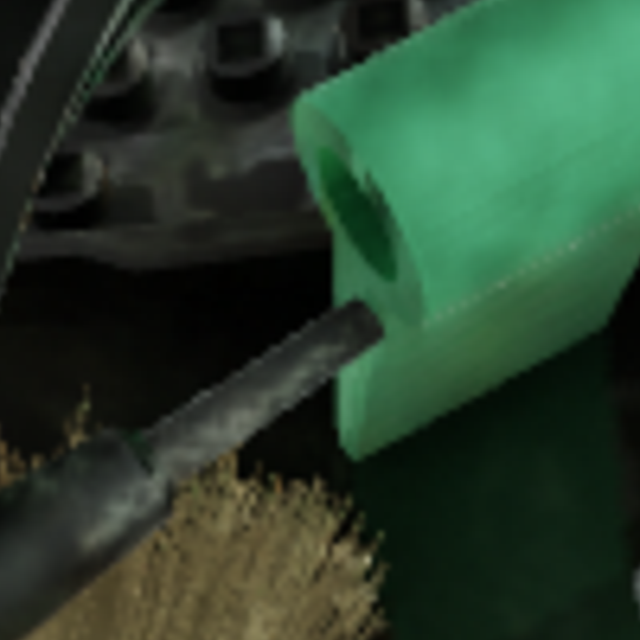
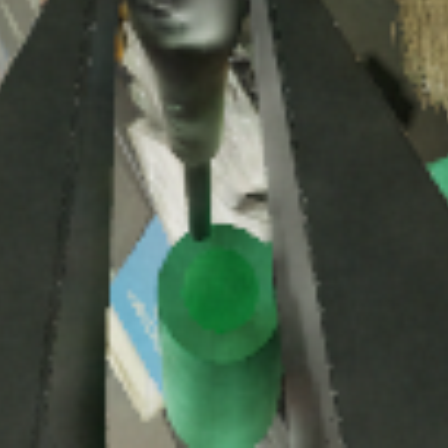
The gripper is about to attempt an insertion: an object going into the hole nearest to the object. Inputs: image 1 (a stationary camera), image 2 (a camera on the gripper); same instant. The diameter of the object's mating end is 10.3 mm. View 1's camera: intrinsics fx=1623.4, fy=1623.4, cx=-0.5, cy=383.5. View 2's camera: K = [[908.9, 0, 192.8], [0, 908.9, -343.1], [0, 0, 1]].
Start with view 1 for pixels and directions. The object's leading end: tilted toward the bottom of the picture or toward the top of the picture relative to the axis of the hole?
Up

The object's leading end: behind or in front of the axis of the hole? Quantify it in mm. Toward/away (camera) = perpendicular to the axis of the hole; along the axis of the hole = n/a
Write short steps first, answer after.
View 1: leading end at [370, 317], hole at [356, 215]
View 2: leading end at [200, 229], hole at [220, 288]
Let g be the gap along the axis, d the offset away from view 1's camera, and s the offset downward in view 1
s ≈ 8.2 mm
In view 1 it looks 3.0 mm out along the axis: 0.97 g + 0.23 d - 0.01 s = 3.0
In view 2 it looks -3.5 mm across the axis (right is positive): 0.99 d - 0.11 s = -3.5
Solving: g = 3.8 mm, d = -2.6 mm
Final answer: In front, 2.6 mm
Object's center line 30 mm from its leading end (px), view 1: [73, 518]
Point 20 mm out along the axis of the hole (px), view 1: [150, 326]
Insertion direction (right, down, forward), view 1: [0.88, -0.48, 0.00]
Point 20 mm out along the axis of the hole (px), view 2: [220, 224]
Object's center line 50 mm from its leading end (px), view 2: [188, 20]
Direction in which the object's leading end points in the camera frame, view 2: [0.04, 0.91, 0.41]
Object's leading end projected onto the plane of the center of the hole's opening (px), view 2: [200, 240]
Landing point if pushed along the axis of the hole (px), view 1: [409, 295]
